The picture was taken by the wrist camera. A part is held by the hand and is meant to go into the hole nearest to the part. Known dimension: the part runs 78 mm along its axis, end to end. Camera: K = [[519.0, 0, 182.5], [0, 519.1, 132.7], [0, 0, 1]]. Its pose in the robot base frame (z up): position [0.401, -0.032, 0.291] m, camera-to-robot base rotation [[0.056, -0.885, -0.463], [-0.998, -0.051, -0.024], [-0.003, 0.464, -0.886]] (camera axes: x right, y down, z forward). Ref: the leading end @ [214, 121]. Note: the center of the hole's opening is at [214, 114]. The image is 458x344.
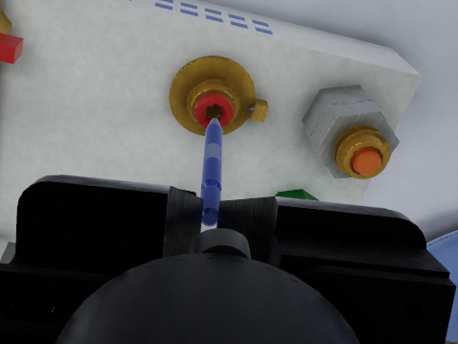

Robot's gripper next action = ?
Tilt the part's back end 4° right, pivoting on its leading end. Move the part 2 mm closer to the camera. Then guide it straight in.
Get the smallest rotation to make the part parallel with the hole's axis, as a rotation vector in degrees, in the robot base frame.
[4, 0, 0]
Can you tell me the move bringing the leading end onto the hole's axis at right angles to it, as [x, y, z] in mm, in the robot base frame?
[2.4, 0.4, 0.0]
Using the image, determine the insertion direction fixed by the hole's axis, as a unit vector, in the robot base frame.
[0.00, 0.00, -1.00]
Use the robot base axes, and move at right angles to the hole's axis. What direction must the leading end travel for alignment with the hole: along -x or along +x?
+x
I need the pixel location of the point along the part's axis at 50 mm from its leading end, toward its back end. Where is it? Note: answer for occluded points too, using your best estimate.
[211, 177]
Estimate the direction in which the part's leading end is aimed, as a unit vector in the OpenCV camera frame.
[0.08, -0.46, 0.89]
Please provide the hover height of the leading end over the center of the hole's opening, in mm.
2 mm
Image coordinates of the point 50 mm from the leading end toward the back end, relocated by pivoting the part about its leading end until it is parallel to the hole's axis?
[221, 178]
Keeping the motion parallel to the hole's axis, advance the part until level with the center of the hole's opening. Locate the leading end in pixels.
[214, 118]
